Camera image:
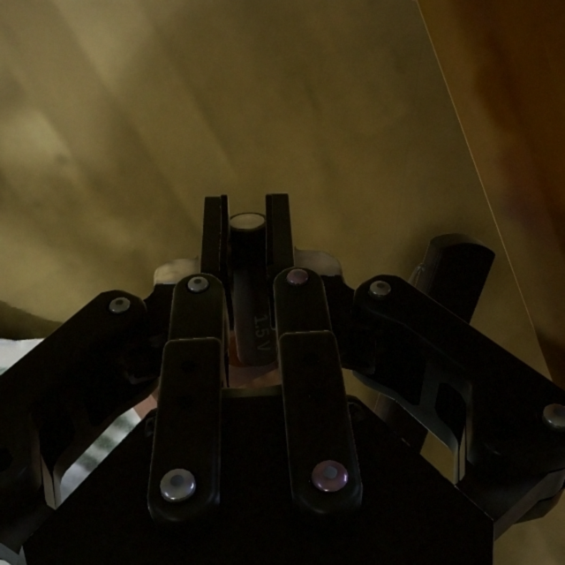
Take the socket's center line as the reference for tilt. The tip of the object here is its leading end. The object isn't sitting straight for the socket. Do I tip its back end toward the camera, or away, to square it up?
Toward
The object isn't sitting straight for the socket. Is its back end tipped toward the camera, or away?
Away
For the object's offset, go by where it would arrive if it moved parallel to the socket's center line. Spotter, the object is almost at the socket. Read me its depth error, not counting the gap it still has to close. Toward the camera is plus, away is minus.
+3.9 mm
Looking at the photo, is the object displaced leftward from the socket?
No
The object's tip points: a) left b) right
b
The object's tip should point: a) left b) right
a
